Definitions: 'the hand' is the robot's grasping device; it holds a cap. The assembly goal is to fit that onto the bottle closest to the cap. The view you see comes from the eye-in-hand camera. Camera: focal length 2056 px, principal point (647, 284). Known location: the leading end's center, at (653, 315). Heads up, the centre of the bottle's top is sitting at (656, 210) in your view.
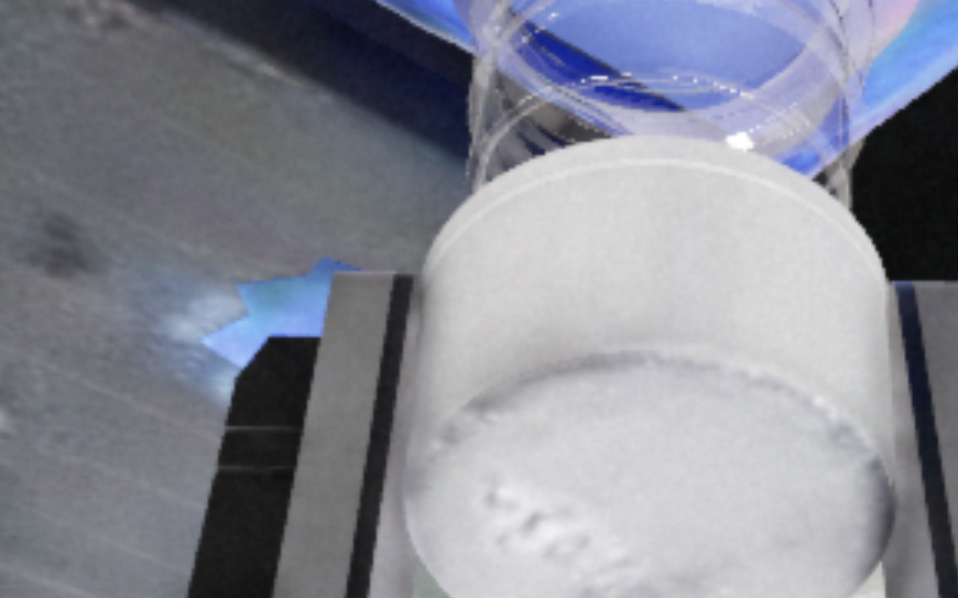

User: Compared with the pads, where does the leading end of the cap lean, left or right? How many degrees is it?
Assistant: right, 1 degree

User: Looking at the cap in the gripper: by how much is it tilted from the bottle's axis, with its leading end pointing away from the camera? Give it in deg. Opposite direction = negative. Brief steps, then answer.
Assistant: Leading end at (653, 315)
20 mm back along its center line: (649, 491)
If it were straight, that would be at (643, 507)
The difference has a component of 14.8 px closer to the camera
At about 7.12 px/mm, that's 14.8 / 7.12 = 2.1 mm
Its back end leans asin(2.1 / 20) = 6° that way, so its leading end points farther from the camera
=> 6

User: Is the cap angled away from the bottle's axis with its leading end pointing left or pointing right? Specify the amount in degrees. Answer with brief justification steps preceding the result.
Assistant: Leading end at (653, 315)
20 mm back along its center line: (649, 491)
If it were straight, that would be at (643, 507)
The difference has a component of 4.8 px right
At about 12.5 px/mm, that's 4.8 / 12.5 = 0.4 mm
Its back end leans asin(0.4 / 20) = 1° that way, so its leading end points left
=> left, 1 degree

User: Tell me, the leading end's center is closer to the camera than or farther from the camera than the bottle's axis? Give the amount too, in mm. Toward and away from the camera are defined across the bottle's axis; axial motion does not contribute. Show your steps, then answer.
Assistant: Leading end at (653, 315), bottle at (656, 210)
Gap along the axis ≈ 8.8 mm
Pushed straight on, it lands at (657, 239)
Its miss has a component of 28.7 px farther from the camera
Scale that way ≈ 7.56 px/mm
Offset = 28.7 / 7.56 = 3.8 mm
=> farther, 3.8 mm

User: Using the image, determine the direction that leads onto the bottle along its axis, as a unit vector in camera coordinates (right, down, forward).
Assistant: [0.04, -0.76, 0.65]

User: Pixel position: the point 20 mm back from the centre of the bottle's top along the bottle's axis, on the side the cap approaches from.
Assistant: (646, 390)

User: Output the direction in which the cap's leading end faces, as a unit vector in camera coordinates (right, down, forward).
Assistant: [0.02, -0.69, 0.72]

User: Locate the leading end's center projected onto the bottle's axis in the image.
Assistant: (652, 286)
